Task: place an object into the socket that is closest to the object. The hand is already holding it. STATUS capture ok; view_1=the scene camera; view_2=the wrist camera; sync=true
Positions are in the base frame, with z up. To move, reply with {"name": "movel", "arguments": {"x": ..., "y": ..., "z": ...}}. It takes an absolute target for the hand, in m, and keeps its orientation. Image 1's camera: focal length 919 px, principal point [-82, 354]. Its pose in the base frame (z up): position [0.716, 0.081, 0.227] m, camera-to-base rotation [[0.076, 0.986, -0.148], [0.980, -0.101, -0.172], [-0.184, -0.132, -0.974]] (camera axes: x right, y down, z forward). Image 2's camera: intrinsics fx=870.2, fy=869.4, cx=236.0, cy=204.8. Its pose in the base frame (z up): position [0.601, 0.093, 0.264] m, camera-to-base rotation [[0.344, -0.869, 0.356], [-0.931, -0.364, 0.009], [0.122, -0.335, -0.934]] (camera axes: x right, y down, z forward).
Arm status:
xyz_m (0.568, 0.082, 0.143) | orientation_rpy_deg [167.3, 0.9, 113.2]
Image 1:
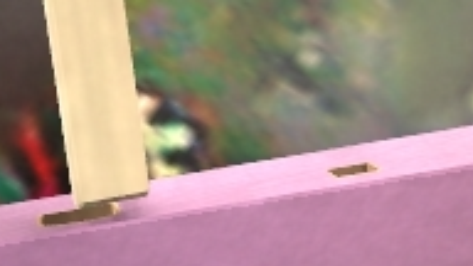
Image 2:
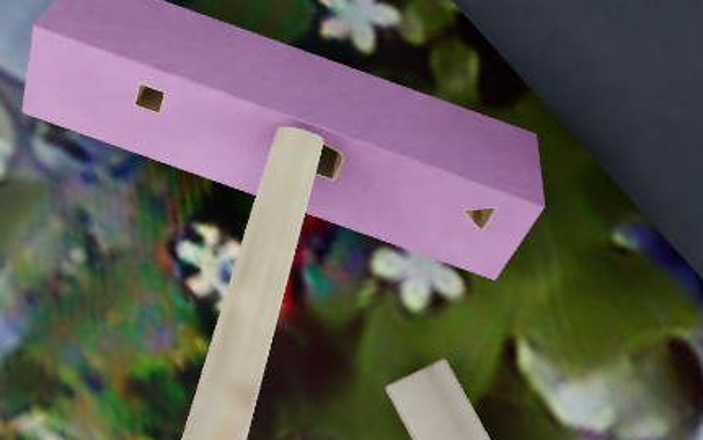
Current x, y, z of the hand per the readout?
(0.568, 0.082, 0.143)
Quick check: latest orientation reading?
[167.3, 0.9, 113.2]
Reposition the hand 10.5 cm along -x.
{"name": "movel", "arguments": {"x": 0.463, "y": 0.082, "z": 0.143}}
